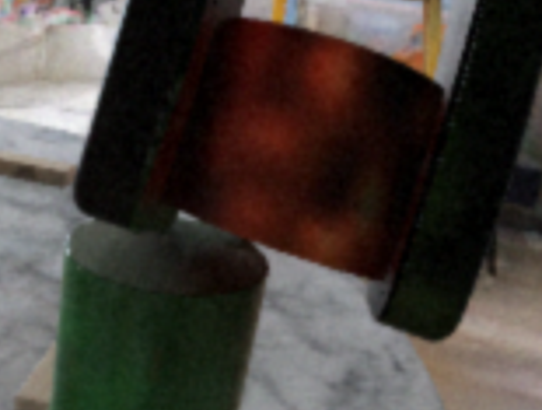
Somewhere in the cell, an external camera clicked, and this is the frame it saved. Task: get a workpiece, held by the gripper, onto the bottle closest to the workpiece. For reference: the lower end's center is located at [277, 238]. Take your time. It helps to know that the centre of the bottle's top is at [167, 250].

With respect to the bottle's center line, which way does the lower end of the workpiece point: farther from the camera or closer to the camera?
closer

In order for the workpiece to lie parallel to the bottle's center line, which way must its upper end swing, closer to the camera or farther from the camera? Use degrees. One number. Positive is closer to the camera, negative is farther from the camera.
+15

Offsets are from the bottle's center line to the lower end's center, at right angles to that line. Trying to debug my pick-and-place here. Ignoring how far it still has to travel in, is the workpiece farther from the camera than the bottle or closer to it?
Closer

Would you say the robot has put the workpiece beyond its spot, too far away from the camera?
No

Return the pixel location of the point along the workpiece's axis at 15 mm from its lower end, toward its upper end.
[325, 90]

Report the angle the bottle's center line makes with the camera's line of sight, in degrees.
68°

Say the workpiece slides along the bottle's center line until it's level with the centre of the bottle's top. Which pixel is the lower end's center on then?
[271, 274]

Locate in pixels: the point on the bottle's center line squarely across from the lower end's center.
[172, 214]

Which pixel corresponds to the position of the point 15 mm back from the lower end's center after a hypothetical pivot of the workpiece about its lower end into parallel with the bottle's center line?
[301, 86]
